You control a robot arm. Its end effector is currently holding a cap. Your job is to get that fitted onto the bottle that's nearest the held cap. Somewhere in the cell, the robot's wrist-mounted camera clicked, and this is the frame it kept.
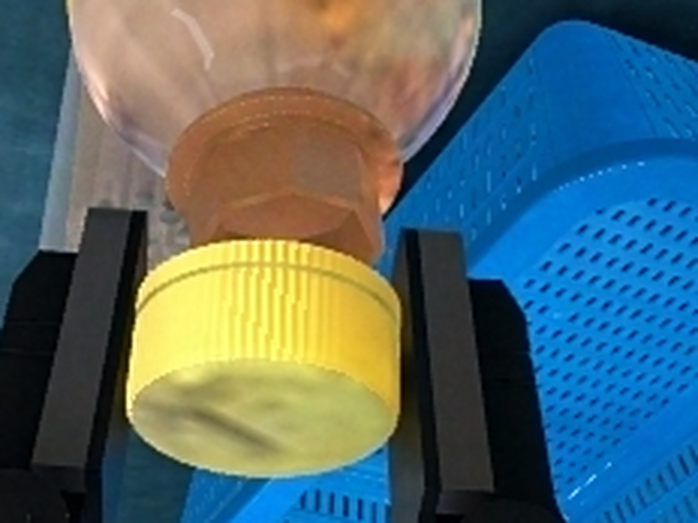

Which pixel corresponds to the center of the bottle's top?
[288, 251]
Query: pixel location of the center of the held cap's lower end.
[268, 311]
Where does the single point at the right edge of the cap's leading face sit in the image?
[401, 312]
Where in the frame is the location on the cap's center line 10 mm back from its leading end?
[264, 390]
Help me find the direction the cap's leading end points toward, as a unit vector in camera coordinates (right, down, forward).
[0.03, -0.76, 0.64]
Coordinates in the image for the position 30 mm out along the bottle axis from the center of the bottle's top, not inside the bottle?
[303, 461]
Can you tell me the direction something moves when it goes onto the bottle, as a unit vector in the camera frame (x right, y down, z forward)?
[-0.05, -0.69, 0.72]
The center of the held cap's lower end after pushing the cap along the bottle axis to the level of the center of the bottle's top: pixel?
[262, 205]
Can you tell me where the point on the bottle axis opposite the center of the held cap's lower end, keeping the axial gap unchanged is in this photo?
[296, 355]
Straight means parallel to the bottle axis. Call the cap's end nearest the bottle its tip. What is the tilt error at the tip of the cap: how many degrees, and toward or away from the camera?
6° toward the camera
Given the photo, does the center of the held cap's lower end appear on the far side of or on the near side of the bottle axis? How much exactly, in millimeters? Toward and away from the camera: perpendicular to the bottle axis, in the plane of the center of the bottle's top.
near side, 9.3 mm
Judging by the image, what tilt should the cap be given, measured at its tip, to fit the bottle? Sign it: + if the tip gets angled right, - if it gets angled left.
-5°
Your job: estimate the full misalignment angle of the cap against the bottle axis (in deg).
8°
